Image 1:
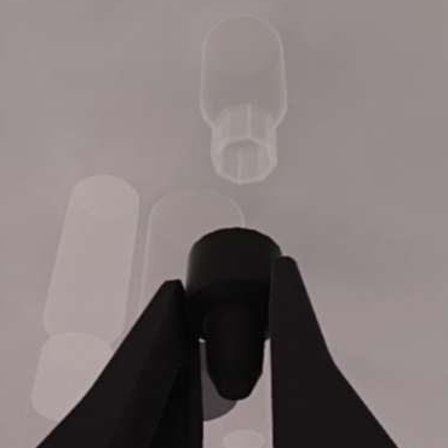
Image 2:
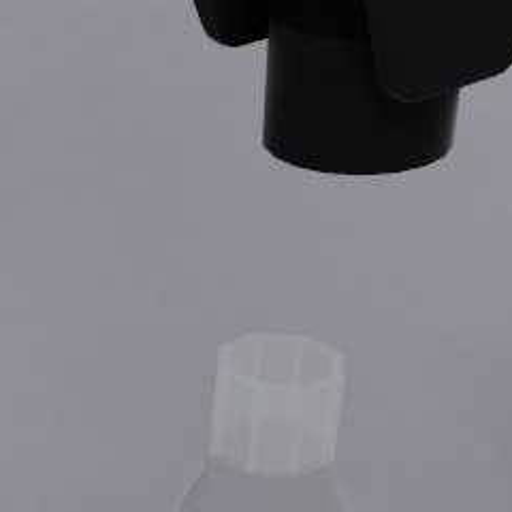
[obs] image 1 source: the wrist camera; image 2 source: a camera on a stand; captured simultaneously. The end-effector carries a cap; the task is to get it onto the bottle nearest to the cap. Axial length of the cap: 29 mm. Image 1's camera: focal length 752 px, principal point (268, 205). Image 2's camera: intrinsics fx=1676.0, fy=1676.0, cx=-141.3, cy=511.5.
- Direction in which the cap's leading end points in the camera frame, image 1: [-0.01, -0.66, 0.76]
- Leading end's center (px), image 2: (356, 140)

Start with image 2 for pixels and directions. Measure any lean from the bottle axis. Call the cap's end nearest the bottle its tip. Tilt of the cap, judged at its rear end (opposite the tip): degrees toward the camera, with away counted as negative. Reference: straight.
3°

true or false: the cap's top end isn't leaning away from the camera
true

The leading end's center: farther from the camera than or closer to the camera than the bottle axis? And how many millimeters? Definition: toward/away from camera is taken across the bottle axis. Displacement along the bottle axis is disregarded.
1 mm farther

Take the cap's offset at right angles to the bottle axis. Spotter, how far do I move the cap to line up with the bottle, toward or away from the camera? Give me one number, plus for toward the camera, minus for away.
+1 mm
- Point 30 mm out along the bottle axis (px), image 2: (311, 87)
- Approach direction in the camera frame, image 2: [0.04, 0.85, 0.53]
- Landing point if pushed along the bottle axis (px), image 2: (328, 359)
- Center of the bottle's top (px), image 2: (281, 361)
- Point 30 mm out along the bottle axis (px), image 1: (245, 267)

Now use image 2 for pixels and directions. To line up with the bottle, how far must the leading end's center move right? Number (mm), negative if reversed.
-5

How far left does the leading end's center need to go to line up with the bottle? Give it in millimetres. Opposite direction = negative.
5
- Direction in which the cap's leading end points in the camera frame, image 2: [0.08, 0.82, 0.56]
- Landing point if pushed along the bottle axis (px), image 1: (235, 177)
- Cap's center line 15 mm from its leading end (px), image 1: (234, 323)
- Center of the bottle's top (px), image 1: (243, 160)
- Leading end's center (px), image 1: (235, 262)

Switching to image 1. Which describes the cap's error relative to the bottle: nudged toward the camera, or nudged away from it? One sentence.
It's nudged away from the camera.
